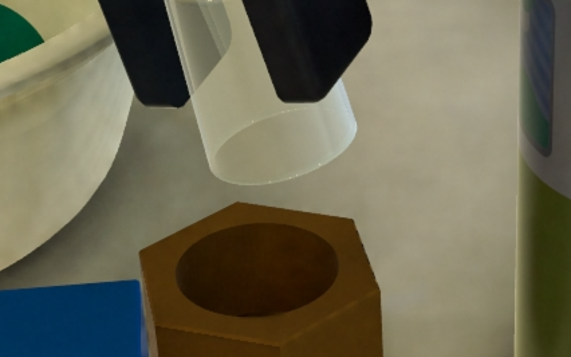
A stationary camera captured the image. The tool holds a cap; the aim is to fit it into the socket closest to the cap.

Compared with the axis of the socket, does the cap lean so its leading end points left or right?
right
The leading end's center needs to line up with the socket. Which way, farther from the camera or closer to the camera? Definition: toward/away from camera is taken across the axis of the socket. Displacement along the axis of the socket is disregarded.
farther
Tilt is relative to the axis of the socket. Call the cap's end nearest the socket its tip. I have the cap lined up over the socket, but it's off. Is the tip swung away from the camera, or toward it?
Toward the camera.
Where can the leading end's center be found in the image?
[283, 145]
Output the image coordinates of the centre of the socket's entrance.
[257, 268]
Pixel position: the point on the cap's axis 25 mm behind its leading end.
[240, 5]
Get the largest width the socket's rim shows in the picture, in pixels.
164 px
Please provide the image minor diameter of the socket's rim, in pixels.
93 px
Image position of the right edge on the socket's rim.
[339, 262]
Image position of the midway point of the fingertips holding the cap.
[259, 68]
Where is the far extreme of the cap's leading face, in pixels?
[281, 112]
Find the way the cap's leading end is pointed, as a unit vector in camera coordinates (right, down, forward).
[0.25, 0.82, 0.51]
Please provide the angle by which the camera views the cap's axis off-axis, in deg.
64 degrees
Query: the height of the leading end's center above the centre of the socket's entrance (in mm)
25 mm
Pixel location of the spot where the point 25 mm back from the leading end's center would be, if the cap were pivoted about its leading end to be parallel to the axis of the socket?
[273, 5]
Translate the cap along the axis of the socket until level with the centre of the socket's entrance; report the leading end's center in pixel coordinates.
[292, 274]
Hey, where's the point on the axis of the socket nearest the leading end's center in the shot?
[246, 139]
